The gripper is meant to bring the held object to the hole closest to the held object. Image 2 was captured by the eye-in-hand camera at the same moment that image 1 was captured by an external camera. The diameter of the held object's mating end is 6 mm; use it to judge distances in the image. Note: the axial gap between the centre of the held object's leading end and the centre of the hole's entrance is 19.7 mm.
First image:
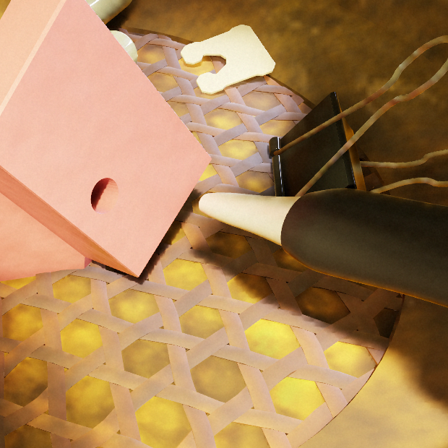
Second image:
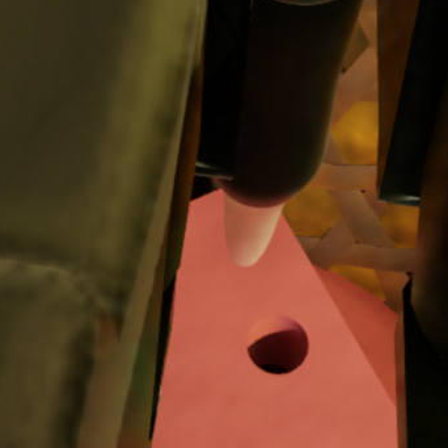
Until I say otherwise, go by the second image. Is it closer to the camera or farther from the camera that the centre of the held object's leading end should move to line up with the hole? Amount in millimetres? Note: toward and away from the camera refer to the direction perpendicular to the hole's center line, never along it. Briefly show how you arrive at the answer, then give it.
The second image: leading end at (244, 254), hole at (277, 344)
The first image: leading end at (204, 202), hole at (104, 196)
Let g be the gap along the axis, d the offset away from the second image's camera, and s the offset to the right in the second image
s ≈ -4.6 mm
In the second image it looks 7.9 mm out along the axis: 0.4 g + 0.91 d + 0.03 s = 7.9
In the first image it looks 15.8 mm out along the axis: 0.65 g + 0.42 d - 0.63 s = 15.8
Solving: g = 19.8 mm, d = 0.2 mm
Answer: closer, 0.2 mm

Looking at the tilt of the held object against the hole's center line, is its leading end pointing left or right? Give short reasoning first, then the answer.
Leading end at (244, 254)
30 mm back along its center line: (273, 88)
If it were straight, that would be at (261, 87)
The difference has a component of 12.0 px right
At about 12.12 px/mm, that's 12.0 / 12.12 = 1.0 mm
Its back end leans asin(1.0 / 30) = 2° that way, so its leading end points left
Answer: left

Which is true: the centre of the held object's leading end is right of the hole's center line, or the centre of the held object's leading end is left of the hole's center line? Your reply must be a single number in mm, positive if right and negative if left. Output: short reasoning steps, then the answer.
Leading end at (244, 254), hole at (277, 344)
Gap along the axis ≈ 19.7 mm
Pushed straight in, it lands at (235, 338)
Its miss has a component of 42.5 px left
Scale that way ≈ 9.32 px/mm
Offset = 42.5 / 9.32 = 4.6 mm
Answer: -4.6

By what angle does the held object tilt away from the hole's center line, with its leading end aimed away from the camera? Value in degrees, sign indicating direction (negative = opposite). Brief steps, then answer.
If it were straight, the held object would be seen about 27° from end-on
It's seen about 27° from end-on
Its back end leans 27 - 27 = 0°
Answer: 0
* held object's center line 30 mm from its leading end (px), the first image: (401, 246)
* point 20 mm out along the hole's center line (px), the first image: (185, 214)
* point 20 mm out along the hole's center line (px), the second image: (290, 259)
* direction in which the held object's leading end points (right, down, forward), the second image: [-0.09, 0.61, 0.79]
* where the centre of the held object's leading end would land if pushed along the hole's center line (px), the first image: (123, 186)
